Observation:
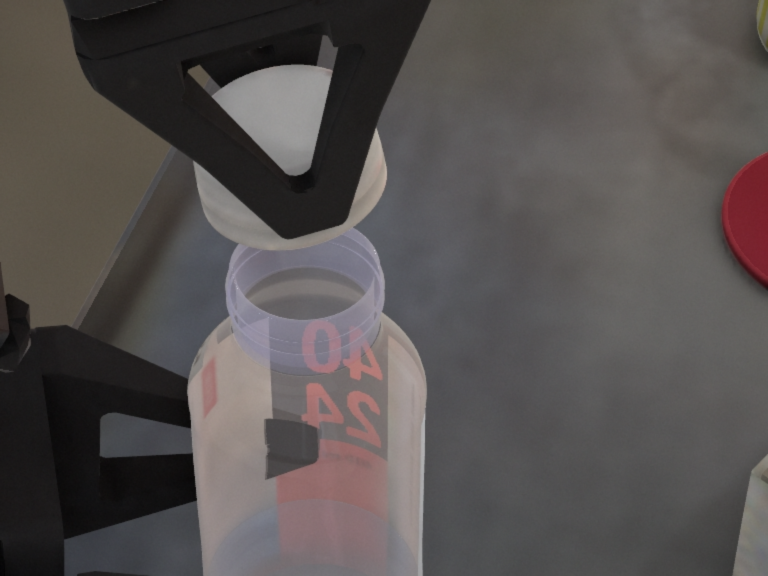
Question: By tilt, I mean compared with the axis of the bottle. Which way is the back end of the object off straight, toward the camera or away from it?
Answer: Away from the camera, by 2°.
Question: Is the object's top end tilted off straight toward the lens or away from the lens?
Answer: Away from the lens, 2 degrees.
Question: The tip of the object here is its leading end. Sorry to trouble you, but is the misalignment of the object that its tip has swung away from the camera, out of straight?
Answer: No
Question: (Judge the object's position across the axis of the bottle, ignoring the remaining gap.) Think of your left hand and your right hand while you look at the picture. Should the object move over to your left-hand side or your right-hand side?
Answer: It should move over to the right-hand side.
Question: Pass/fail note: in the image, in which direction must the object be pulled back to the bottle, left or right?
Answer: Right
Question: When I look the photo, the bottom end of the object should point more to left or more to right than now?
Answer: left
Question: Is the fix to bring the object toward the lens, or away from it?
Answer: Toward the lens, 2.8 mm.
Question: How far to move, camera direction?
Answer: 2.8 mm toward the camera.
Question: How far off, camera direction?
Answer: 2.8 mm too far from the camera.
